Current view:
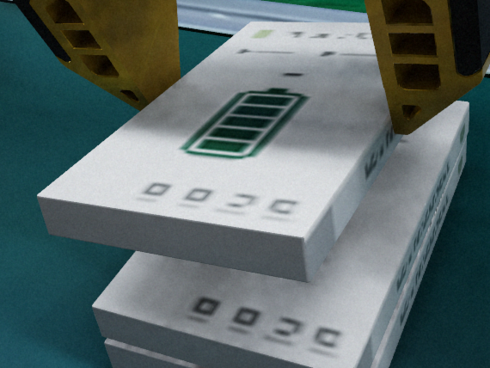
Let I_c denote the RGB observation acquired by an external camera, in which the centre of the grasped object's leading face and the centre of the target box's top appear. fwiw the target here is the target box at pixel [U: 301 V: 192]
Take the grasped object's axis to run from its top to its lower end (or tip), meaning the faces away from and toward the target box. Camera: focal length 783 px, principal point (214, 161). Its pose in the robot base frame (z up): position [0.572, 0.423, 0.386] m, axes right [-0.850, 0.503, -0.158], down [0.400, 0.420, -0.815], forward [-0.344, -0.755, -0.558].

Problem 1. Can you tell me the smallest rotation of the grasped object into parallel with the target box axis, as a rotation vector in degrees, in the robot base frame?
[-6, 3, 0]

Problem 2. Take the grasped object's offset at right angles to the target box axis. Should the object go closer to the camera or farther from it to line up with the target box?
Closer

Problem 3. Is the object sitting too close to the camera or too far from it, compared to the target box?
Too far

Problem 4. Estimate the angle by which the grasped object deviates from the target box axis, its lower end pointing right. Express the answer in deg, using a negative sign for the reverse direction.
1

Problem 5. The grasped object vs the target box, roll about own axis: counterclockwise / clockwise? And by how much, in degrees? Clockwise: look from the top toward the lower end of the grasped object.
1 degree clockwise

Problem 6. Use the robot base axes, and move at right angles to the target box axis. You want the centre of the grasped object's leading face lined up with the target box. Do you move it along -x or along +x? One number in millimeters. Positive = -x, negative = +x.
3.5

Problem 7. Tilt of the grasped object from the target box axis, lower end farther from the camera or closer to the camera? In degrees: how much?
6 degrees closer

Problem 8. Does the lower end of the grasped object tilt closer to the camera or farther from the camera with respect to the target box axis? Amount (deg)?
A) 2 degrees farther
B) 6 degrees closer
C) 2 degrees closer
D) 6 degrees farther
B

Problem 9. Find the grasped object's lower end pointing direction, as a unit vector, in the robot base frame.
[0.05, 0.10, -0.99]

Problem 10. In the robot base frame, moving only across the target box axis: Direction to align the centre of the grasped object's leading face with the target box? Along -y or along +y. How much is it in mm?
5.7 mm +y

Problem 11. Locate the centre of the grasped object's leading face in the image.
(275, 136)

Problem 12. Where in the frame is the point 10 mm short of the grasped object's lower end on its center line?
(270, 107)

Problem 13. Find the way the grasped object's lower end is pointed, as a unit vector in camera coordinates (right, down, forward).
[0.17, 0.87, 0.47]

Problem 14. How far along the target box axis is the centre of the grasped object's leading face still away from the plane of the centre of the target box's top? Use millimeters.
20.7 mm

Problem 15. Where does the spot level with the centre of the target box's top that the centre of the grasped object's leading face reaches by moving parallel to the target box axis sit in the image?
(282, 188)

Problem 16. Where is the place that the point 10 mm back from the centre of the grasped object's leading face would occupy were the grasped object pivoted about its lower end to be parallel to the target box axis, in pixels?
(271, 108)

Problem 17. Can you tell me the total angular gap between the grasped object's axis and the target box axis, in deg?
6
